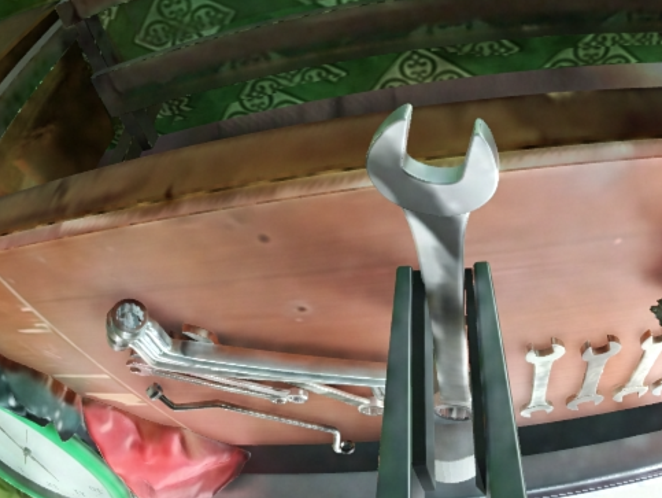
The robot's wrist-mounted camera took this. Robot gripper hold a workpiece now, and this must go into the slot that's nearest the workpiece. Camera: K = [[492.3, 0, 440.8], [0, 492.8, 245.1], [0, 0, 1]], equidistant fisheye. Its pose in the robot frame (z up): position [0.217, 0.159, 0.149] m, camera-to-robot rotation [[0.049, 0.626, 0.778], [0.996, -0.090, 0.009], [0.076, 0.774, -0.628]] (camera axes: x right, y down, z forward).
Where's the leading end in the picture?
[456, 413]

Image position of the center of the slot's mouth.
[447, 412]

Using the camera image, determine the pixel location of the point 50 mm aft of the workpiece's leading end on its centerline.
[451, 364]

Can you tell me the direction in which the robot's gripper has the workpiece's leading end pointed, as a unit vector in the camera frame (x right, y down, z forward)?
[0.06, 0.63, 0.77]

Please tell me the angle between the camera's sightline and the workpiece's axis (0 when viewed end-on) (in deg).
20°

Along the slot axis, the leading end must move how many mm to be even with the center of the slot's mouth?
5 mm

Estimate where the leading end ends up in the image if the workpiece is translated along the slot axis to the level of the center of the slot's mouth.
[456, 417]

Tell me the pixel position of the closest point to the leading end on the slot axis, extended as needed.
[446, 409]

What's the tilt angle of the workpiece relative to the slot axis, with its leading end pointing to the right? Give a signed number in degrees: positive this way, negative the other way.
0

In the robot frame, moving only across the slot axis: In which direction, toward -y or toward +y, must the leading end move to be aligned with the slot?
-y

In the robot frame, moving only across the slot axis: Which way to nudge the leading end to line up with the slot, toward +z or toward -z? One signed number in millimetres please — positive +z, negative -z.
-3

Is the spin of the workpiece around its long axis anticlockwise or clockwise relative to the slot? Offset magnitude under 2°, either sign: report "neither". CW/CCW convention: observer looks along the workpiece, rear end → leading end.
clockwise

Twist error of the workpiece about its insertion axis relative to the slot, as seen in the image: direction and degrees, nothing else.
clockwise 12°

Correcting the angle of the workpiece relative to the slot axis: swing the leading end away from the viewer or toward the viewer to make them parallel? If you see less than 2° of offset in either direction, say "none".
none

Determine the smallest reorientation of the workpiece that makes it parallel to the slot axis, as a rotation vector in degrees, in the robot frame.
[0, 1, 0]

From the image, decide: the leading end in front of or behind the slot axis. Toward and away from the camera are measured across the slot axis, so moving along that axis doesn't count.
in front

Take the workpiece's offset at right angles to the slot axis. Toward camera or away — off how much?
3 mm toward the camera.

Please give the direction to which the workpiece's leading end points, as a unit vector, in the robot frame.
[1.00, 0.01, 0.01]

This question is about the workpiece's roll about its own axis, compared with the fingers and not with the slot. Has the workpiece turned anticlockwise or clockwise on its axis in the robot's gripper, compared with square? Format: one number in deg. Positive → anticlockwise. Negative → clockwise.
-9

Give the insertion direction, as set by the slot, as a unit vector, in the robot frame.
[1.00, 0.00, 0.00]
